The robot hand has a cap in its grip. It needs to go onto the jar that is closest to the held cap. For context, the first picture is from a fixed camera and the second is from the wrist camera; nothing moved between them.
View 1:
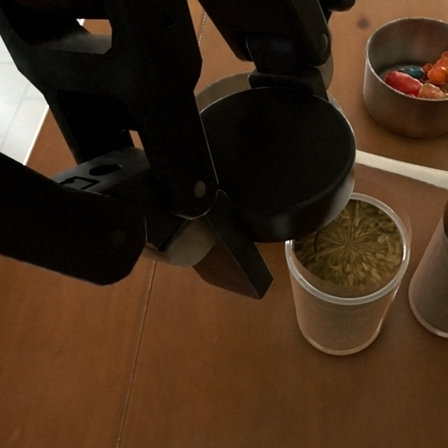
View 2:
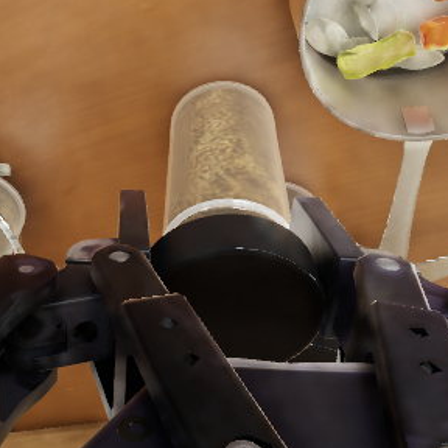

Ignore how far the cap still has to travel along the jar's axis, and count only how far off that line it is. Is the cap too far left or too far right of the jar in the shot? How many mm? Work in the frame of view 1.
Left, 22.0 mm
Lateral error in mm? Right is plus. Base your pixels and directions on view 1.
-22.0 mm
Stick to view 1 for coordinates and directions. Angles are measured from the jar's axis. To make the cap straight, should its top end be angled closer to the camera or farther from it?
It should be angled closer to the camera.
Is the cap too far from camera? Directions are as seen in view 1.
Yes
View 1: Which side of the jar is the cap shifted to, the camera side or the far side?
The far side, 5.8 mm.
